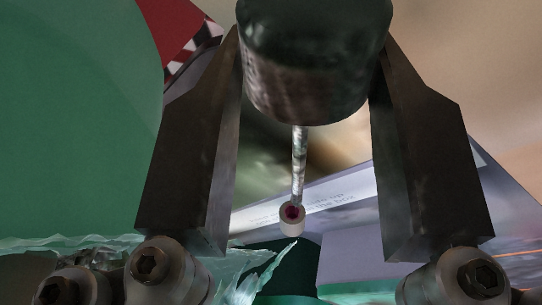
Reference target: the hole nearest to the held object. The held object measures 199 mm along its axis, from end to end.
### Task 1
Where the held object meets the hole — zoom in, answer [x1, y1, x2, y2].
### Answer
[250, 150, 350, 250]
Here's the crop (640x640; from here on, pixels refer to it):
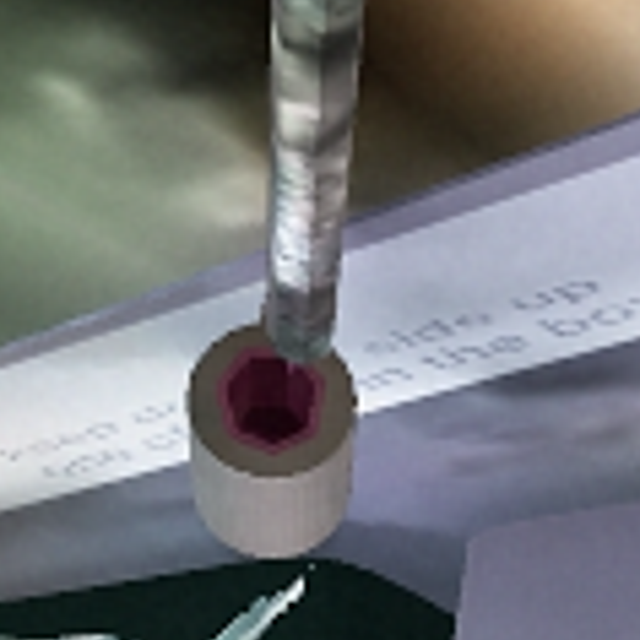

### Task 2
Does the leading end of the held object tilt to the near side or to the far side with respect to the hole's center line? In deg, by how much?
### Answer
near side, 0.7 degrees
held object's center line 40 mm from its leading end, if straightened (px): [306, 112]
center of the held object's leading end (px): [300, 334]
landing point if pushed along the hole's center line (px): [299, 383]

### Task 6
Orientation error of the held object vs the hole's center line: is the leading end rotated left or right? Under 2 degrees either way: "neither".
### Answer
neither

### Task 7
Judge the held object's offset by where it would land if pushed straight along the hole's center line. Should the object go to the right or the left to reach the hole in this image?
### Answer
The left

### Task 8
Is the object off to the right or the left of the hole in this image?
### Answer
The right

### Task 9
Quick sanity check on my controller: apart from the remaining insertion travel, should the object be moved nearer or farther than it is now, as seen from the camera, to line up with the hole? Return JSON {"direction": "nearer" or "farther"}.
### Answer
{"direction": "nearer"}

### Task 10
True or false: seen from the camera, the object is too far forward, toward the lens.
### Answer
False
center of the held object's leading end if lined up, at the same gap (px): [271, 350]
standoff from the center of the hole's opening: 11 mm
